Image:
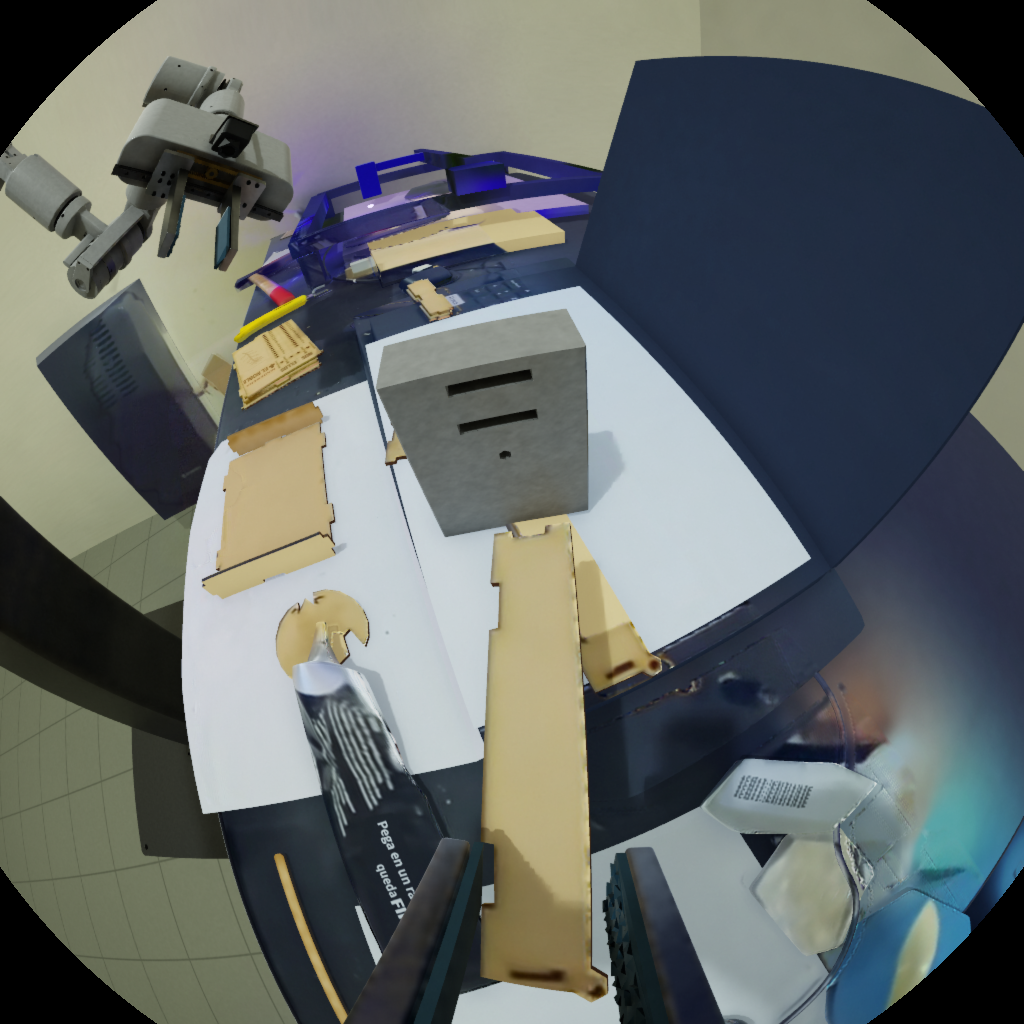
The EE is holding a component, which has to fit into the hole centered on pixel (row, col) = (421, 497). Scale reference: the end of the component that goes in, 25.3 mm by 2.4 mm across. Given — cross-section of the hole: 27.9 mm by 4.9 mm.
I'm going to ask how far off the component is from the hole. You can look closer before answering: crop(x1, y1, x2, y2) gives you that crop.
crop(290, 320, 760, 790)
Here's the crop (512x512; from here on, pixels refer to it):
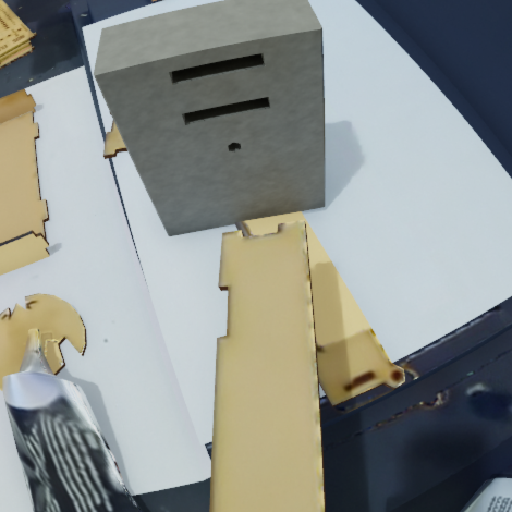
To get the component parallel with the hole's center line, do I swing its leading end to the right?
No
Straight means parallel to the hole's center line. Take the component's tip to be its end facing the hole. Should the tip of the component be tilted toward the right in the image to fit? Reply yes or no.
no
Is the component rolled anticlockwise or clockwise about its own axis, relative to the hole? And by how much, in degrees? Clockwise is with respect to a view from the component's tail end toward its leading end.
Anticlockwise, 9 degrees
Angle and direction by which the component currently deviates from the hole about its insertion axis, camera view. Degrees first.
9° counterclockwise
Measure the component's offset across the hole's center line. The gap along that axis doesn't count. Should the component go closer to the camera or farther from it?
Closer
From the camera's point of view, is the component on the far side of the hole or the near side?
The far side
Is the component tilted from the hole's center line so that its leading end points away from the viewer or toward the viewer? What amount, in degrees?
Away, 5 degrees
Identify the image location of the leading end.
[263, 228]
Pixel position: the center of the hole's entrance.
[226, 110]
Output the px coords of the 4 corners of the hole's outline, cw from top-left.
[181, 114], [268, 96], [270, 108], [185, 125]
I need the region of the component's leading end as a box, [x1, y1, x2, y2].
[222, 218, 305, 237]
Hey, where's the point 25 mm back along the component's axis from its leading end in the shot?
[264, 302]
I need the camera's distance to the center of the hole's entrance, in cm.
14.9 cm
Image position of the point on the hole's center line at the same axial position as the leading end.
[241, 197]
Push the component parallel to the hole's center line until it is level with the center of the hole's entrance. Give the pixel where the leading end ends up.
[246, 143]
